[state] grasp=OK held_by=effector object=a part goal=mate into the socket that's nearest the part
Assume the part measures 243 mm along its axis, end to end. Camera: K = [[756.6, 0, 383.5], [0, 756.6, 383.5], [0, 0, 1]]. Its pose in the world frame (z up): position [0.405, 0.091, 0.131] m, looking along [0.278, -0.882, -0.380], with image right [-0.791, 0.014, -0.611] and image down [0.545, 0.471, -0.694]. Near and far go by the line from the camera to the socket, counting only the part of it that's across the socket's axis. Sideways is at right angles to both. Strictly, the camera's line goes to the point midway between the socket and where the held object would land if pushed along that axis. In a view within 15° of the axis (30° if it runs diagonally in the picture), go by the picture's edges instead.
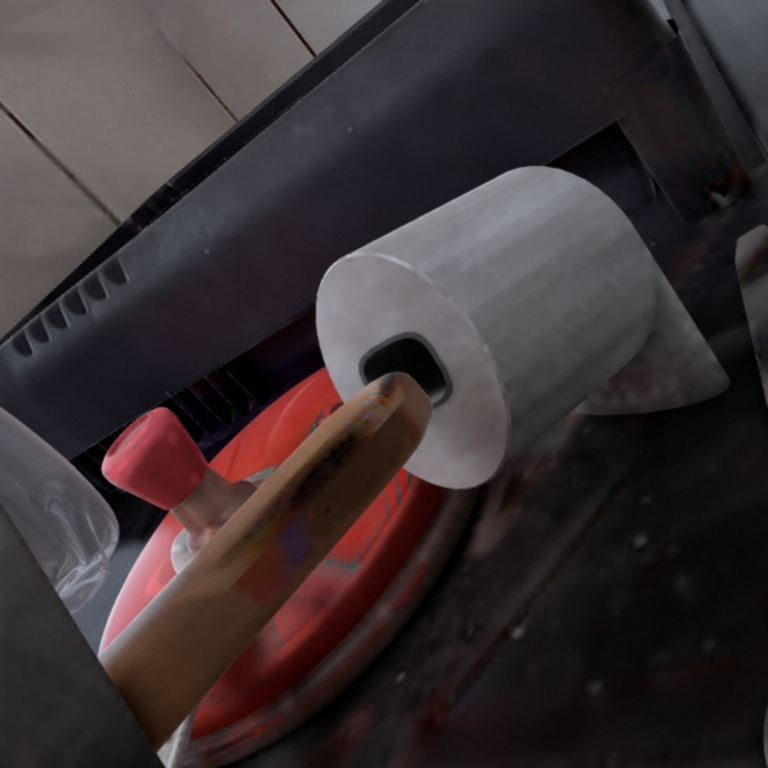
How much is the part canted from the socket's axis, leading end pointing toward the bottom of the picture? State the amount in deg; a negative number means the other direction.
-11
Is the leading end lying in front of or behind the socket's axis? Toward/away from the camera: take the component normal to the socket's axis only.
in front
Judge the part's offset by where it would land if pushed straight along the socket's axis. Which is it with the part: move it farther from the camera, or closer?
Move it farther from the camera, 9 mm.
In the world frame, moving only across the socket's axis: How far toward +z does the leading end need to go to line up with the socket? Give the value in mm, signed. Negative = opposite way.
1
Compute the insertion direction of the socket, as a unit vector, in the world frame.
[-0.66, -0.68, -0.31]
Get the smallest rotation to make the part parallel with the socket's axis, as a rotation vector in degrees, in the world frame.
[8, -4, -8]
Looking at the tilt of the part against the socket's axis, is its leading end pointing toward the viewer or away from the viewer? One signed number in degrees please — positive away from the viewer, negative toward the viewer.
6
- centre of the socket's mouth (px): [402, 377]
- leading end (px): [401, 397]
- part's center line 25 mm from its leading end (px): [334, 473]
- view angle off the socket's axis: 56°
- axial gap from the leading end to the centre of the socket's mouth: 9 mm
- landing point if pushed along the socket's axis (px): [430, 377]
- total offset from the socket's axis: 10 mm
